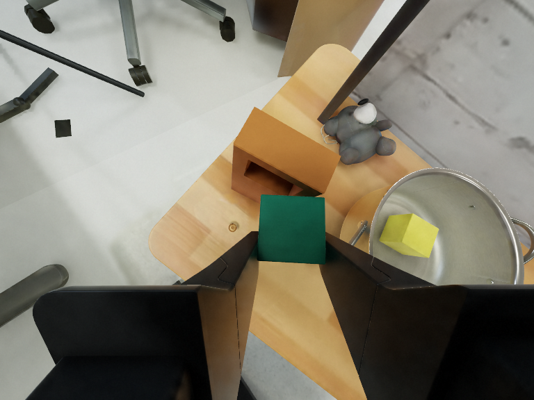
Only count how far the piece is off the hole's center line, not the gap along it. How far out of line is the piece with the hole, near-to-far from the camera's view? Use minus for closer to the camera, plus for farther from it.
-5.1 mm

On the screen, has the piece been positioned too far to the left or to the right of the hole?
It has been positioned too far to the right.

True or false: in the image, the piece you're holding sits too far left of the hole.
False

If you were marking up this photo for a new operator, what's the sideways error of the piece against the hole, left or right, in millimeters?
Right, 14.3 mm

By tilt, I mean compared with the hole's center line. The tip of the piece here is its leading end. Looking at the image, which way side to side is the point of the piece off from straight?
Left

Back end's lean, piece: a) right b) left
a

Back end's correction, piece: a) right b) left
b

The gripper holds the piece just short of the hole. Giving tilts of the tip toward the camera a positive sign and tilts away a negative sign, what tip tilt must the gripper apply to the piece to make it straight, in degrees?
+2.3°

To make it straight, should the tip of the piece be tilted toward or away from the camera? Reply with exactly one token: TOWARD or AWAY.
TOWARD
